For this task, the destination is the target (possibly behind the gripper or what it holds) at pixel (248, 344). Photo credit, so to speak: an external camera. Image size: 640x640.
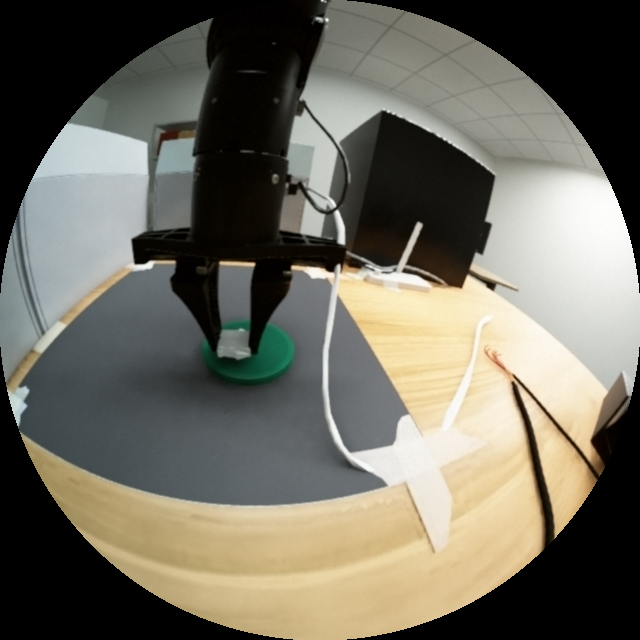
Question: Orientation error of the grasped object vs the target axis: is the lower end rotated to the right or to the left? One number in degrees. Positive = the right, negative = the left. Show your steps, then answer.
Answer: Lower end at (235, 346)
10 mm back along its center line: (235, 337)
If it were straight, that would be at (235, 337)
The difference has a component of 0.1 px to the left
At about 1.21 px/mm, that's 0.1 / 1.21 = 0.1 mm
Its tail end leans asin(0.1 / 10) = 1° that way, so its lower end points to the right
=> +1
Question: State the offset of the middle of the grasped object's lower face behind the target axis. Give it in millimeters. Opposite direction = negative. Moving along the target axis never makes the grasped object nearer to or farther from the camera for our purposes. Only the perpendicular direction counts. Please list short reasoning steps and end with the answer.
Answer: Lower end at (235, 346), target at (248, 344)
Gap along the axis ≈ 10.4 mm
Pushed straight on, it lands at (236, 356)
Its miss has a component of 11.3 px toward the viewer
Scale that way ≈ 0.71 px/mm
Offset = 11.3 / 0.71 = 15.9 mm
=> -15.9
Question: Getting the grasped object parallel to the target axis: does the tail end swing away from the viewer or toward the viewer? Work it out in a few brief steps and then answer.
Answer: If it were straight, the grasped object would be seen about 52° from end-on
It's seen about 48° from end-on
Its tail end leans 52 - 48 = 4° toward the viewer, so its lower end points away from the viewer
=> away
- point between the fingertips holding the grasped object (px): (235, 344)
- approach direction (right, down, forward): [-0.18, 0.85, 0.49]
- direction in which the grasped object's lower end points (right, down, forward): [-0.19, 0.82, 0.54]
